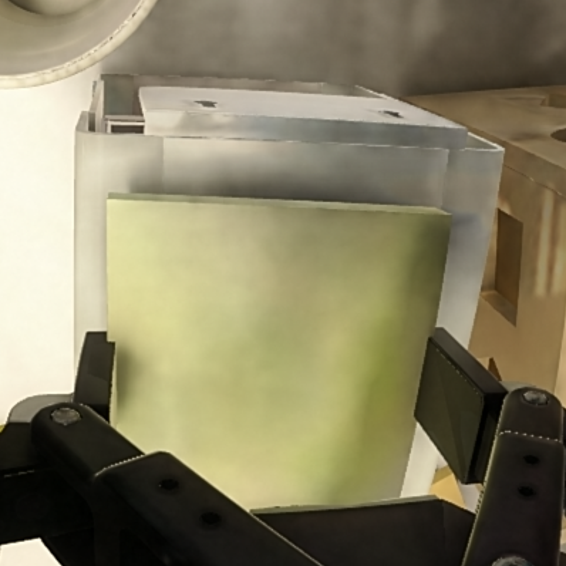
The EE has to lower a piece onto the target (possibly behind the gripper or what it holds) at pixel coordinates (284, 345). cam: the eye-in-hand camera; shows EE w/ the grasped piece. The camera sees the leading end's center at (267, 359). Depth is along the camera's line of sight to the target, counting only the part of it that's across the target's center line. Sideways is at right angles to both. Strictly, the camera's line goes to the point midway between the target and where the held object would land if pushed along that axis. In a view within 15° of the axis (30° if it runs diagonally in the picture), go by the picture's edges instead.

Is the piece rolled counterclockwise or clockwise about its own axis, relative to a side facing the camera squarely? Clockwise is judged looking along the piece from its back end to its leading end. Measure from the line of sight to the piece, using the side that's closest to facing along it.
clockwise
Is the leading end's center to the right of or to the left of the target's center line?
left
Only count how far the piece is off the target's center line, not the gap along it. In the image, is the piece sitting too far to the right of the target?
No
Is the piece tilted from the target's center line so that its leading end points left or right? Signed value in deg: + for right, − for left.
0
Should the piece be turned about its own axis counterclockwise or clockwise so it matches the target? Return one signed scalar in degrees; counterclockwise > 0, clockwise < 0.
-1
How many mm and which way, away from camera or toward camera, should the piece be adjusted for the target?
7.8 mm away from the camera.
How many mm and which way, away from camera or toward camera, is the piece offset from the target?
7.8 mm toward the camera.
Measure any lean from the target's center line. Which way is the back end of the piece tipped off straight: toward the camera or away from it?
The back end is tipped toward the camera.
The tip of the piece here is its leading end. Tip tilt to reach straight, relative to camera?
2° toward the camera.
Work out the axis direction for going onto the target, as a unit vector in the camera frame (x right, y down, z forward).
[-0.02, -0.31, 0.95]
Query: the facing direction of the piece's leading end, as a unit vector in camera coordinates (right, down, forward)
[0.00, -0.29, 0.96]
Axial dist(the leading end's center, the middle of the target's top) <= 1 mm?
no
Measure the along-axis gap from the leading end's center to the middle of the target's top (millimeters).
15.7
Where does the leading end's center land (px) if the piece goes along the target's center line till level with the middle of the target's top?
(255, 330)
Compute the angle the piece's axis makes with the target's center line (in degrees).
2
